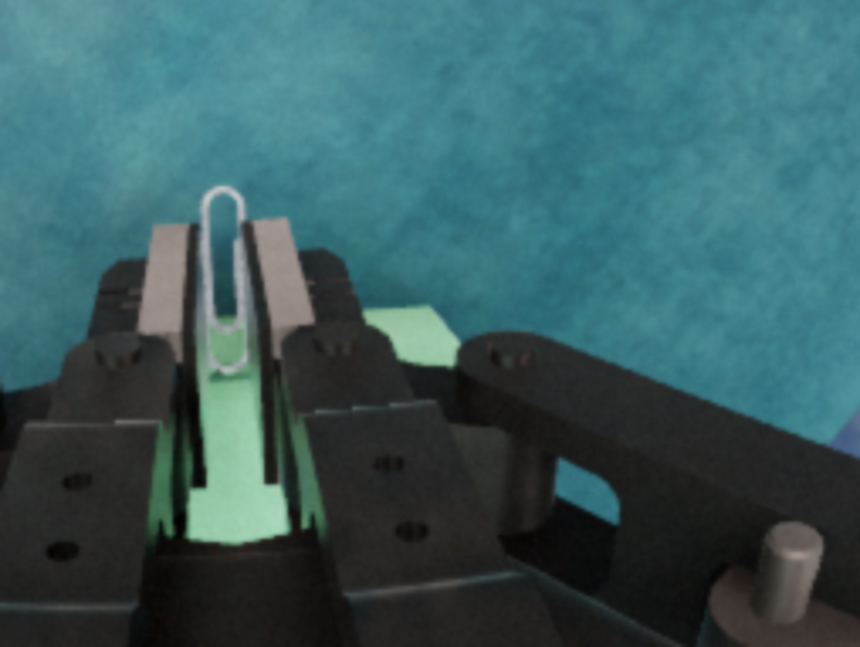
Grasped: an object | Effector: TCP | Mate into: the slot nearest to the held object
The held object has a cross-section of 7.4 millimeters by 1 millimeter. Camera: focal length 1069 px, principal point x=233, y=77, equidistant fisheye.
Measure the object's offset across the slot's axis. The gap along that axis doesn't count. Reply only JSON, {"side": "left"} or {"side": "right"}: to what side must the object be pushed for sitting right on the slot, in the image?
{"side": "right"}
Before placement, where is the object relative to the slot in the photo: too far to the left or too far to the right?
It's too far to the left.
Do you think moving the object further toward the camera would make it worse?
Yes
